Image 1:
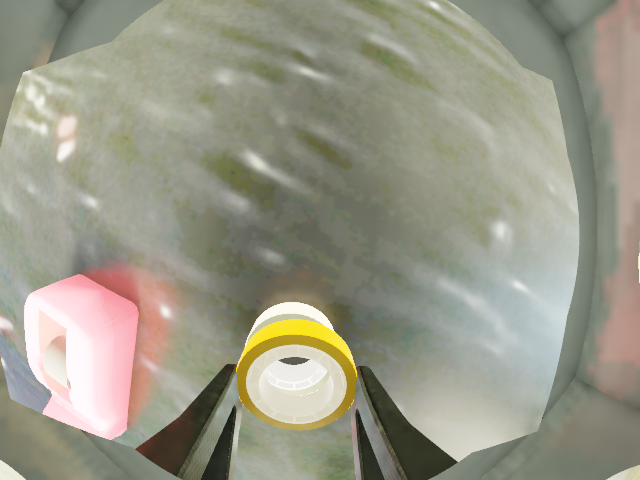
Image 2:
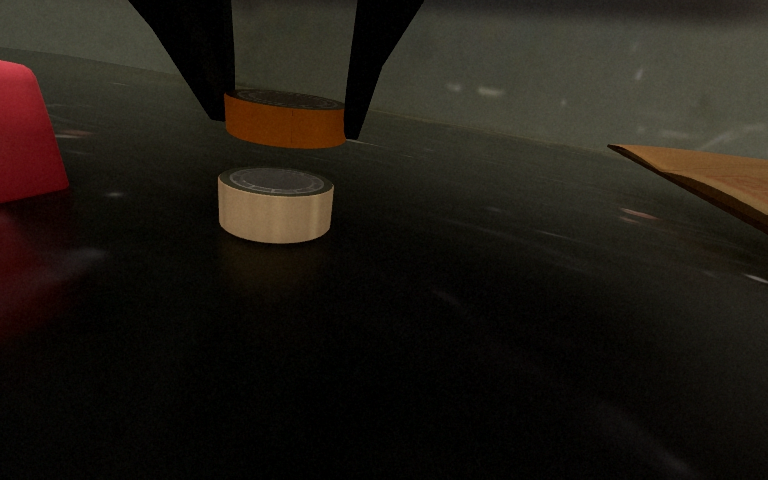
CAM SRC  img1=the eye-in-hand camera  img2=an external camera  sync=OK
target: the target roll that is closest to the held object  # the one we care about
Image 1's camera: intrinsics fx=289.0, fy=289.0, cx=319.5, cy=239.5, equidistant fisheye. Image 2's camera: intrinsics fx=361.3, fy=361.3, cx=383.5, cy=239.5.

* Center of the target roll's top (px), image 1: (291, 357)
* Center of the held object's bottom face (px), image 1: (297, 369)
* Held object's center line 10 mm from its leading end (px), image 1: (296, 384)
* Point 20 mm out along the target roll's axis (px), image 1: (290, 380)
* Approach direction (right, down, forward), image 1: [-0.06, -0.05, 1.00]
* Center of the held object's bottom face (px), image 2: (288, 133)
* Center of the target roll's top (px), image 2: (278, 179)
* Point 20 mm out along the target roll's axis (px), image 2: (280, 125)
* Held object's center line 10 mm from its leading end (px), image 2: (289, 105)
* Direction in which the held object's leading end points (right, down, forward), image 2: [-0.14, 0.88, 0.45]
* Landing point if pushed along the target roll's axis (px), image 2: (286, 178)
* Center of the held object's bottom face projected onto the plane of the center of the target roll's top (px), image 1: (297, 351)
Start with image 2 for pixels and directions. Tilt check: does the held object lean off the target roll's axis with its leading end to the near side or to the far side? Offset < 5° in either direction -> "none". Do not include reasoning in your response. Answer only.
none
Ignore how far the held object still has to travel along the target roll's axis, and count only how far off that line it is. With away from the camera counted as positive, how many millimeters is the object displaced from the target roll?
3 mm
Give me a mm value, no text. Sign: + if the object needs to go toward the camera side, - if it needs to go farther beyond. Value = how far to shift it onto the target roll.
3
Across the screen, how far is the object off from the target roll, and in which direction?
3 mm to the right
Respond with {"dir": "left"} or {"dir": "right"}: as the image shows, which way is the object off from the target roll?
{"dir": "right"}
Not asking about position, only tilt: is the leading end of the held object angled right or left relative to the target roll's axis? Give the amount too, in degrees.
Right, 1.6°
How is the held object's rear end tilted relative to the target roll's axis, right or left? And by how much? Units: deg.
Left, 1.6°
